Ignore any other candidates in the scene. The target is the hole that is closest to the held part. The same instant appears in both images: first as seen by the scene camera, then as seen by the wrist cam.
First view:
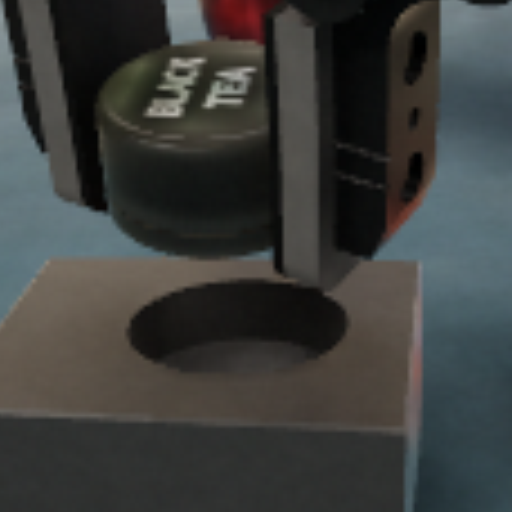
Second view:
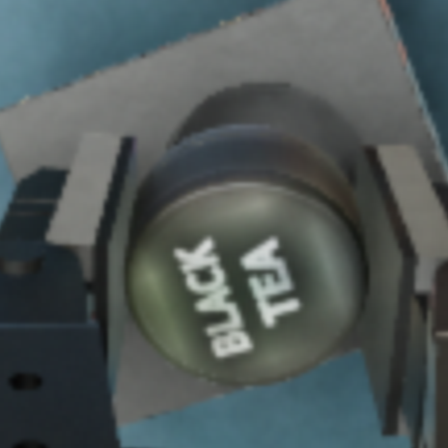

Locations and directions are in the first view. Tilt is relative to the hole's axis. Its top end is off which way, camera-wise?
Toward the camera.
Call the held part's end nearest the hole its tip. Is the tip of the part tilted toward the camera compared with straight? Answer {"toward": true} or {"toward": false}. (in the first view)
{"toward": false}
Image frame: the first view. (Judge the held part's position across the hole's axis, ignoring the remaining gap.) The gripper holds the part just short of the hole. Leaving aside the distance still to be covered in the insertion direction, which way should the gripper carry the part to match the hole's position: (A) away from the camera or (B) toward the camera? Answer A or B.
A
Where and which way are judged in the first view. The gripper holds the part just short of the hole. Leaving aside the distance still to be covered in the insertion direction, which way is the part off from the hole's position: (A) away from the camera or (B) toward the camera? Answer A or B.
B
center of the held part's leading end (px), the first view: x=218, y=194
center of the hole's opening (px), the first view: x=237, y=323
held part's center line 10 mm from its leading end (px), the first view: x=211, y=129
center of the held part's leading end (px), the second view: x=245, y=231
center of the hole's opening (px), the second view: x=264, y=189
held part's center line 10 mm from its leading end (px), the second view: x=246, y=265
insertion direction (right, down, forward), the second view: [0.12, -0.02, 0.99]
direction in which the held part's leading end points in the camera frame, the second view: [-0.01, -0.23, 0.97]
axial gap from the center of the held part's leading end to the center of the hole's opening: 20 mm
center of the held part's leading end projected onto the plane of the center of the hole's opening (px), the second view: x=261, y=201
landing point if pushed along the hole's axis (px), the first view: x=228, y=328
